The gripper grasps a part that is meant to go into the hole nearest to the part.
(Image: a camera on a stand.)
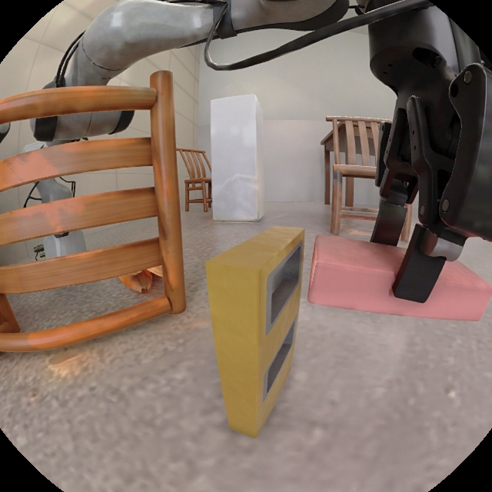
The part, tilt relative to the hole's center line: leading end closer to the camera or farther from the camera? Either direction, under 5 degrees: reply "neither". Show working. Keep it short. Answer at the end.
If it were straight, the part would be seen about 83° from end-on
It's seen about 92° from end-on
Its rear end leans 92 - 83 = 9° farther from the camera, so its leading end points closer to the camera
Final answer: closer
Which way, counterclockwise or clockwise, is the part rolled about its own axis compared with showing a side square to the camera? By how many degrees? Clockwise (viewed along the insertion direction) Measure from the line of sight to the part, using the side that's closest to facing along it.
counterclockwise, 21 degrees
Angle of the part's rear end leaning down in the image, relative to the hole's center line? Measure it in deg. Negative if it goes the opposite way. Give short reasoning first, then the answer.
Leading end at [312, 262]
50 mm back along its center line: [384, 274]
If it were straight, that would be at [388, 271]
The difference has a component of 2.2 px down in the image
At about 1.58 px/mm, that's 2.2 / 1.58 = 1.4 mm
Its rear end leans asin(1.4 / 50) = 2° that way, so its leading end points up in the image
Final answer: +2
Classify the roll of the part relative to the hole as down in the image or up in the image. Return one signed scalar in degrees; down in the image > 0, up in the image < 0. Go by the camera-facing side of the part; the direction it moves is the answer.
+1
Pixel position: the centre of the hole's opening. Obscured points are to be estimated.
[288, 279]
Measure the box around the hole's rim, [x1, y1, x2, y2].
[270, 245, 300, 326]
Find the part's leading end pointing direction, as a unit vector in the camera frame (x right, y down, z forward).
[-0.94, -0.15, 0.29]
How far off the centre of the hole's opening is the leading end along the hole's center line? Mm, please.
13.9 mm
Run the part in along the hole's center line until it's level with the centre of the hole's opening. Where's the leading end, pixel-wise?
[291, 260]
